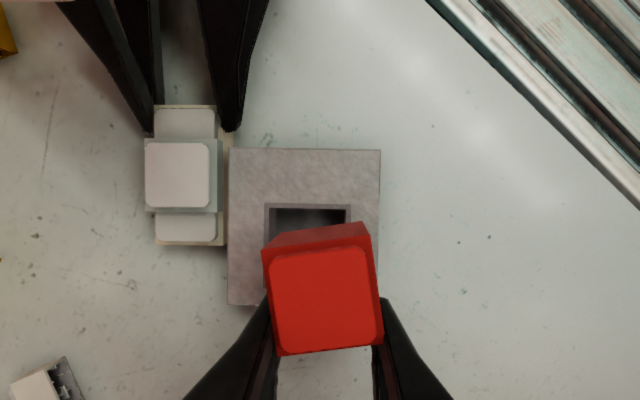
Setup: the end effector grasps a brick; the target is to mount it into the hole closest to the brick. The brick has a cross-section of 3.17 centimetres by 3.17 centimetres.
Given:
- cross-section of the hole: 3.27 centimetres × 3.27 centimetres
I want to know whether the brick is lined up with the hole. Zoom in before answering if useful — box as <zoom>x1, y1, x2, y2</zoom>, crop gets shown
<zoom>210, 170, 410, 370</zoom>
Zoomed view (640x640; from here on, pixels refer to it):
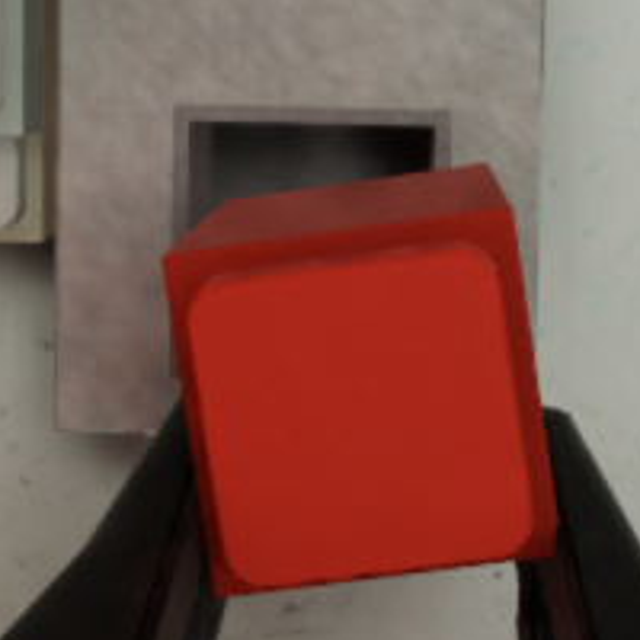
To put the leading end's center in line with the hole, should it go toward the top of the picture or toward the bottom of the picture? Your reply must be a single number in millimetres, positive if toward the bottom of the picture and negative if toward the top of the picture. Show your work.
Leading end at (375,312), hole at (309,245)
Gap along the axis ≈ 19.0 mm
Pushed straight in, it lands at (378,282)
Its miss has a component of 35.9 px toward the bottom of the picture
Scale that way ≈ 7.45 px/mm
Offset = 35.9 / 7.45 = 4.8 mm
Answer: -4.8
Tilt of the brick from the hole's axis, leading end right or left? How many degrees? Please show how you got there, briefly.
Leading end at (375,312)
30 mm back along its center line: (365,381)
If it were straight, that would be at (369,380)
The difference has a component of 3.8 px left
At about 10.47 px/mm, that's 3.8 / 10.47 = 0.4 mm
Its tail end leans asin(0.4 / 30) = 1° that way, so its leading end points right
Answer: right, 1°
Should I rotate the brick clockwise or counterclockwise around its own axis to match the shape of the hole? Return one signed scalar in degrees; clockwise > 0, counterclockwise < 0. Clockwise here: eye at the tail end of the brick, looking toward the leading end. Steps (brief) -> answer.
Across its leading end, its midline runs from (244,330) to (508,294)
Matched to the hole, that would run from (242,308) to (509,316)
So it's rolled about 10° counterclockwise
Answer: 10
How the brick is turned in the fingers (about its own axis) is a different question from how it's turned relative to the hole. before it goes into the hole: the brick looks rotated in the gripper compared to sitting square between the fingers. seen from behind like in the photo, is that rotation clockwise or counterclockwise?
counterclockwise
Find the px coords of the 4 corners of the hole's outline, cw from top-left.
(189,120), (435,126), (429,370), (185,363)
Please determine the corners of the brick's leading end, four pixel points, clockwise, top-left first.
(223,200), (488,161), (527,425), (264,460)
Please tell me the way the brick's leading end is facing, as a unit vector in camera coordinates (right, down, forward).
[0.05, -0.05, 1.00]
